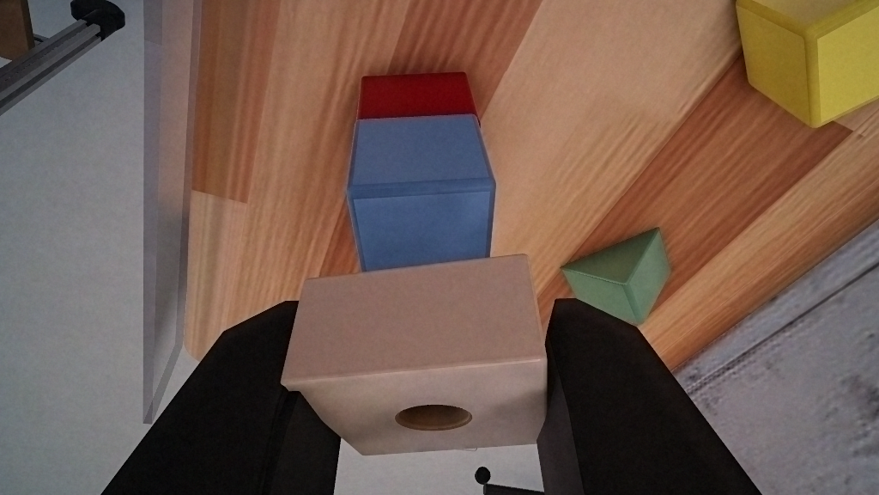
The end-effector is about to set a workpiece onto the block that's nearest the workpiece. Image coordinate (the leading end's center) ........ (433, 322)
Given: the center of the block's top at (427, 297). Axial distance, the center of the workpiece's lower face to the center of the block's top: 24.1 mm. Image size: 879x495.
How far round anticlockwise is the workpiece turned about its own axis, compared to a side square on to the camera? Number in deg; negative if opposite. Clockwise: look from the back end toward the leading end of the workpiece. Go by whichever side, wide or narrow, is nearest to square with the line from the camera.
+11
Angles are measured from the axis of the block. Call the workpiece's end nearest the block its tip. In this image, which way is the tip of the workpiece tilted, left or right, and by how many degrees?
Right, 4 degrees
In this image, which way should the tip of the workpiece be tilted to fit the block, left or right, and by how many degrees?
Left, 4 degrees
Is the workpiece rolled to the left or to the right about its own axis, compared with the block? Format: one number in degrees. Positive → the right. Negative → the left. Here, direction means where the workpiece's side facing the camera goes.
-10
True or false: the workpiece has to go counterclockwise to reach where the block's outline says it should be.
False.
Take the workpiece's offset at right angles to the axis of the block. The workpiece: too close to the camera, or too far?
Too close
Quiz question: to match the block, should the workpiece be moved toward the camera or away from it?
Away from it
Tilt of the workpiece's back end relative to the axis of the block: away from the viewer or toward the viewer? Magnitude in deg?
8° away
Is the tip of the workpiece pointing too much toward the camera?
Yes
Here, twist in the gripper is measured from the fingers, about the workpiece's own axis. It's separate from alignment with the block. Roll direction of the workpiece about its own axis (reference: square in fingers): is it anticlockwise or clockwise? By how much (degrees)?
8° anticlockwise
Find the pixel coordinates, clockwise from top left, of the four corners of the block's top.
(343, 191), (498, 182), (482, 365), (379, 373)
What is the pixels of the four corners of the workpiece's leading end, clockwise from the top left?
(300, 277), (528, 248), (534, 356), (370, 371)
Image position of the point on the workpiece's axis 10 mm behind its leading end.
(434, 387)
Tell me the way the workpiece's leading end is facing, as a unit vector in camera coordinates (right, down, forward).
[-0.02, -0.77, 0.63]
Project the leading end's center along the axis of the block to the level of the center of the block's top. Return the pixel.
(424, 219)
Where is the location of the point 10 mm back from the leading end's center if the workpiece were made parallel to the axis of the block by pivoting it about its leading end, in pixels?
(438, 382)
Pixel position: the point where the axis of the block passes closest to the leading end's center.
(435, 397)
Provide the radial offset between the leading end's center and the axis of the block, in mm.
22.2
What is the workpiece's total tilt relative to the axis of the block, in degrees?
9
